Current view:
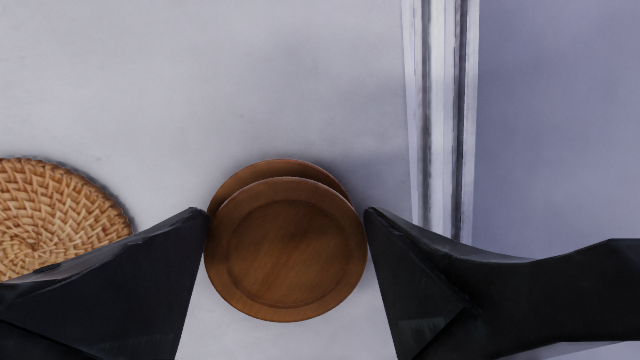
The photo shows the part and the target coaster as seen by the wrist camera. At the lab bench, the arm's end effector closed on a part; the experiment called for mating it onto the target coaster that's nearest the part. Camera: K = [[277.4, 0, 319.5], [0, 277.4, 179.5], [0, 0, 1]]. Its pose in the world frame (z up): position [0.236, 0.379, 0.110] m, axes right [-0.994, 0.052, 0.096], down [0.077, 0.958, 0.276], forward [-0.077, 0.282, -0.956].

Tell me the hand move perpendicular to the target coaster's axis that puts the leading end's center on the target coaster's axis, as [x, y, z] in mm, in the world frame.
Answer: [3.0, -6.8, 0.0]

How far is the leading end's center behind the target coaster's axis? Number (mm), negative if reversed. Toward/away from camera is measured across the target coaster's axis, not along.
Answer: 6.3

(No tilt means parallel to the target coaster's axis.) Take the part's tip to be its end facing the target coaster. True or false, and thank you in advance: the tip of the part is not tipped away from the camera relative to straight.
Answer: True

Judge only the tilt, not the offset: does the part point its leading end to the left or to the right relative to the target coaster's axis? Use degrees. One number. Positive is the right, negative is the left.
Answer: -0.3

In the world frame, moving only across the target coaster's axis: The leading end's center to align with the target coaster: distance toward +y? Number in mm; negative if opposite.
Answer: -6.8

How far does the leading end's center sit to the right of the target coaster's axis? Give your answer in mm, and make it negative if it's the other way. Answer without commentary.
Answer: 3.8

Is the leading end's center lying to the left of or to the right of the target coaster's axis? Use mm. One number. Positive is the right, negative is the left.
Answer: 3.8

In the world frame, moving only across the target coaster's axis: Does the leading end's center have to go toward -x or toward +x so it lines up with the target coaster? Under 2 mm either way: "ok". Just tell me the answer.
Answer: +x

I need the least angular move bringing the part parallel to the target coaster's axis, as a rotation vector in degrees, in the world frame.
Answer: [2, 0, 0]

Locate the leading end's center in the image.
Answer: (288, 250)

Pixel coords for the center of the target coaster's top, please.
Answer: (282, 235)

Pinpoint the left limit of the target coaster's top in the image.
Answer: (202, 233)

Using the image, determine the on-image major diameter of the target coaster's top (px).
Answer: 154

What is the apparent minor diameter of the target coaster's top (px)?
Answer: 138

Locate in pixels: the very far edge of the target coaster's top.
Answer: (279, 300)

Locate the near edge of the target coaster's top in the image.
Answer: (285, 159)

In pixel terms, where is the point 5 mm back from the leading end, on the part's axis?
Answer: (288, 255)

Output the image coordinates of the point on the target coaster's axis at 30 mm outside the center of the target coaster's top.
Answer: (280, 263)

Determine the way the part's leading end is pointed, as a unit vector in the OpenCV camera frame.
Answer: [-0.10, -0.31, 0.95]

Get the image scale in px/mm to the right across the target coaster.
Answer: 1.7

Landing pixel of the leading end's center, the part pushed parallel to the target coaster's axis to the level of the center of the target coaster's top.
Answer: (288, 244)

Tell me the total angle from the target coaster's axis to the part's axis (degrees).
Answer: 2.1
